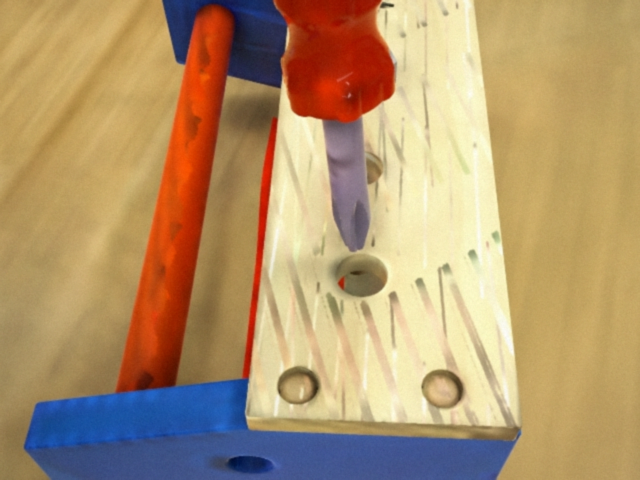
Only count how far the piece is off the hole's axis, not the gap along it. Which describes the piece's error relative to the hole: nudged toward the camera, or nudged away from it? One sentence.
It's nudged away from the camera.
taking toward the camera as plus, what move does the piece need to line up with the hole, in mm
+2.9 mm
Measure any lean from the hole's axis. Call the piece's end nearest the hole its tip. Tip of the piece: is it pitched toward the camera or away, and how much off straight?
Toward, 5°
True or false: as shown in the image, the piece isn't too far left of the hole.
False
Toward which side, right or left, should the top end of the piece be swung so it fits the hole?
right
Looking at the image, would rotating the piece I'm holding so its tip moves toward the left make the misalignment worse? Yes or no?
No
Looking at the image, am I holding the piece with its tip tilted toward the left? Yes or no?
No
